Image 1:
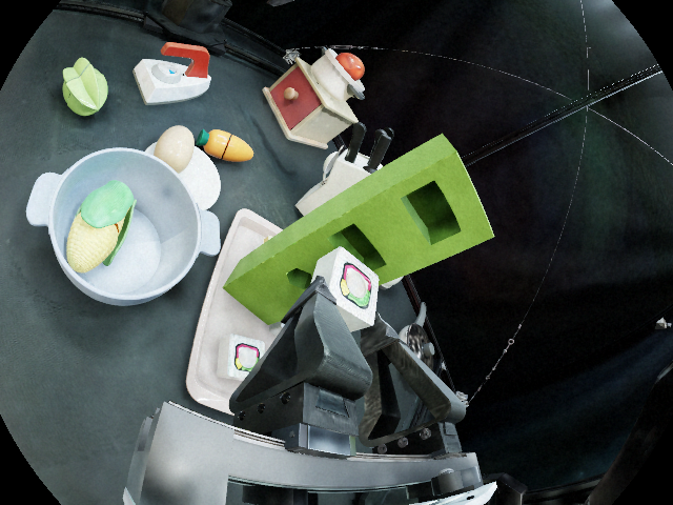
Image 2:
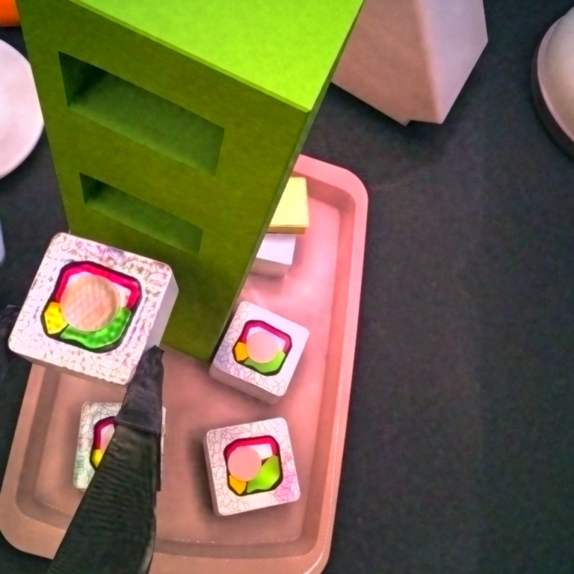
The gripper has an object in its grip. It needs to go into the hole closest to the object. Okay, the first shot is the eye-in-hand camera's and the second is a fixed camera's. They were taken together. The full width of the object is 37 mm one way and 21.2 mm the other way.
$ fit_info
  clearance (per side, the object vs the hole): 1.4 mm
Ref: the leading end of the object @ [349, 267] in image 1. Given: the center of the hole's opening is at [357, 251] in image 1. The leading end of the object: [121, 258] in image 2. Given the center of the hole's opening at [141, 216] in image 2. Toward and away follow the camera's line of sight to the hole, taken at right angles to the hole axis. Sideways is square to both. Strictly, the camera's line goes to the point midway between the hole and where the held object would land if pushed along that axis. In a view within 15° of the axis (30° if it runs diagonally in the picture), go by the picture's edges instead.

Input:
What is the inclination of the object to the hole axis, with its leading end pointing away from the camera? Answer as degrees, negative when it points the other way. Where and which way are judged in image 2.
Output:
-4

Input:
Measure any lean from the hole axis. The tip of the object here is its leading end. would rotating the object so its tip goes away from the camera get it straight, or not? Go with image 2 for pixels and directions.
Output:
yes

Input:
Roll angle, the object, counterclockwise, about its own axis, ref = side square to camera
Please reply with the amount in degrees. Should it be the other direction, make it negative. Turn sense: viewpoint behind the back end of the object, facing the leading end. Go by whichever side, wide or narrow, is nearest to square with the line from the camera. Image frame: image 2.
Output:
16

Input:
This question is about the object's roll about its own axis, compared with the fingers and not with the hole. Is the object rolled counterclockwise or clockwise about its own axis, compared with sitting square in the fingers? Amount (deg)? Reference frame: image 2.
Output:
counterclockwise, 1°

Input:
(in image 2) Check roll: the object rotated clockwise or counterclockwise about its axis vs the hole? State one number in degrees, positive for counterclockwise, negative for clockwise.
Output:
7

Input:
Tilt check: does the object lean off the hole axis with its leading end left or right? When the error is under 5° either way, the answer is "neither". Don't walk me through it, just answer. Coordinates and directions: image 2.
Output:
left

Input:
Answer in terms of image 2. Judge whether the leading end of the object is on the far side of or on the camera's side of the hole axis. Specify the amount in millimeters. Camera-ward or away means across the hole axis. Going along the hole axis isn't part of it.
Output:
far side, 4.5 mm

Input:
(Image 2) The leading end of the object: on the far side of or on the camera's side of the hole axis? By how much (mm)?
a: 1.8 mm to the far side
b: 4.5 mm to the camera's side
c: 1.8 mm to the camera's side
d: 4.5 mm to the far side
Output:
d
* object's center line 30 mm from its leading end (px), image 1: [341, 306]
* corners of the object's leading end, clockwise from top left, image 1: [318, 257], [340, 244], [378, 276], [357, 285]
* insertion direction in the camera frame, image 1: [0.18, -0.63, 0.75]
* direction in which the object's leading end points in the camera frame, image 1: [0.18, -0.73, 0.66]
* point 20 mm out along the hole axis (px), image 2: [111, 271]
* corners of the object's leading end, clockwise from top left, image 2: [57, 229], [173, 265], [180, 284], [73, 251]
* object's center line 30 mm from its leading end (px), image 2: [84, 350]
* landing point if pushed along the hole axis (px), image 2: [140, 222]
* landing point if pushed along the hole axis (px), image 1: [352, 253]
